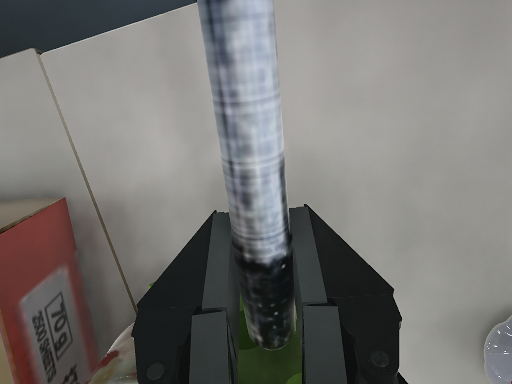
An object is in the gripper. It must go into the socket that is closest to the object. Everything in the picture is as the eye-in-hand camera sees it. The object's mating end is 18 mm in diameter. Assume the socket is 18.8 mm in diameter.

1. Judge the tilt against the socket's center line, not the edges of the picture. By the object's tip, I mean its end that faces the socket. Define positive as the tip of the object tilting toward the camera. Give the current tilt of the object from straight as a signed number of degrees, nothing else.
2

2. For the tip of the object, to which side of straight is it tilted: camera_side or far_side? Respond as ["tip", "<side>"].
["tip", "camera_side"]

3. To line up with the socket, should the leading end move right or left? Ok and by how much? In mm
9.3 mm left

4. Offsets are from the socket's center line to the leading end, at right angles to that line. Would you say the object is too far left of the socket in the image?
No

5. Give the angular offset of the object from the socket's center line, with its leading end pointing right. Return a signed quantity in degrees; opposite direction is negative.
-1

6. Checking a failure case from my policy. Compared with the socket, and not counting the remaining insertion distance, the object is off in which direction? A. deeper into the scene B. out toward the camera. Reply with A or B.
B

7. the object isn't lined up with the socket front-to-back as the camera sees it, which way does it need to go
back, away from the camera

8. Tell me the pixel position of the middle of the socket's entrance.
(246, 328)

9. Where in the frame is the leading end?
(272, 335)

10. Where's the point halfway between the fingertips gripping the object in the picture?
(263, 242)

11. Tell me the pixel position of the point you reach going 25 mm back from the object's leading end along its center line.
(266, 280)

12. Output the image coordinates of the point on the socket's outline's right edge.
(270, 324)

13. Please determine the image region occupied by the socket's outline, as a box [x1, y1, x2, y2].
[221, 310, 270, 349]

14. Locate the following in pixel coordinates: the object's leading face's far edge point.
(269, 319)

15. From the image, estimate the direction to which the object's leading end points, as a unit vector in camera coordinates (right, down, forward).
[0.10, 0.89, 0.44]

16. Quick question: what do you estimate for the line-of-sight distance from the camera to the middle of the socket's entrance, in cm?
14.8 cm

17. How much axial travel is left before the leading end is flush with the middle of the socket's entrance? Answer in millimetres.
3.0 mm

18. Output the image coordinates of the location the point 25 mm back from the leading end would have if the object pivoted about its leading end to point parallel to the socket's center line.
(266, 281)
